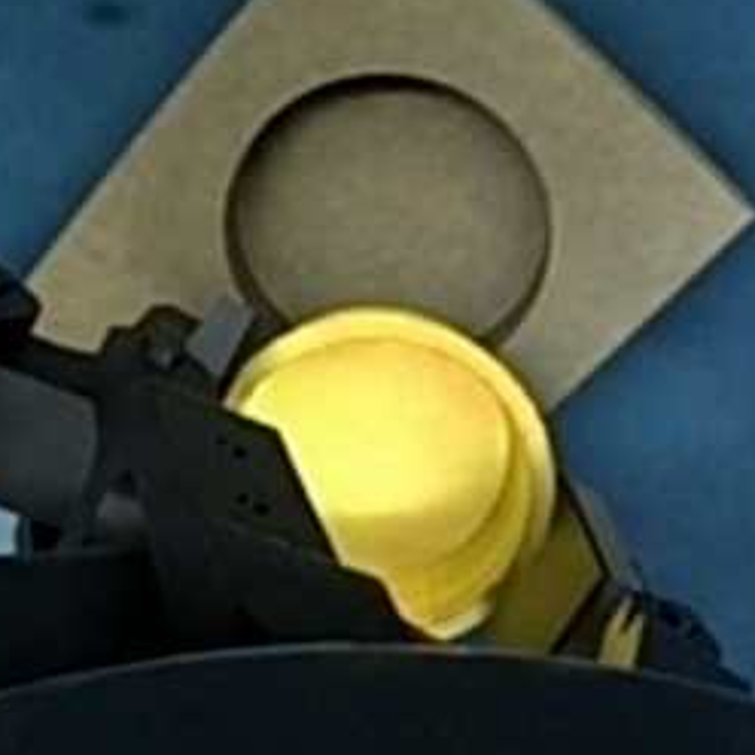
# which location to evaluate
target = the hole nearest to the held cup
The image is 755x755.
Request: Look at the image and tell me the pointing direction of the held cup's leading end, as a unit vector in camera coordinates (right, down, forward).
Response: [-0.04, -0.30, 0.95]
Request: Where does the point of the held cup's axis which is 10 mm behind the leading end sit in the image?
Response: x=374, y=471
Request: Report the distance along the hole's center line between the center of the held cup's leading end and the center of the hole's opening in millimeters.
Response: 8 mm
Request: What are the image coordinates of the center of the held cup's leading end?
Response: x=375, y=447
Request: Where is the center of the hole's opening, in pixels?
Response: x=385, y=236
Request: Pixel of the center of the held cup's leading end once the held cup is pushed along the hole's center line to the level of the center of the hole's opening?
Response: x=379, y=423
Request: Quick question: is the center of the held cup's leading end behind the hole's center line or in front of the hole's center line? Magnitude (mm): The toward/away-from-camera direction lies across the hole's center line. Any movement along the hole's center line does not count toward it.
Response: 29 mm behind
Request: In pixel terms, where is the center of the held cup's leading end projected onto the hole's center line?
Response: x=381, y=253
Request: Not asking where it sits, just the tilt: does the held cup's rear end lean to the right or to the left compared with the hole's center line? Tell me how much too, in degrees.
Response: 2.4° right
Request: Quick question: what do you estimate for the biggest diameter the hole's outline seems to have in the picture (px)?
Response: 330
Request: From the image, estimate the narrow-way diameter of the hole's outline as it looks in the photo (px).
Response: 312
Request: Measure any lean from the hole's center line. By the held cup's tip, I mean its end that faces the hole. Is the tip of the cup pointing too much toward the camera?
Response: No
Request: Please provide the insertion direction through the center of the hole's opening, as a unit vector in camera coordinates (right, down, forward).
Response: [0.03, -0.44, 0.90]
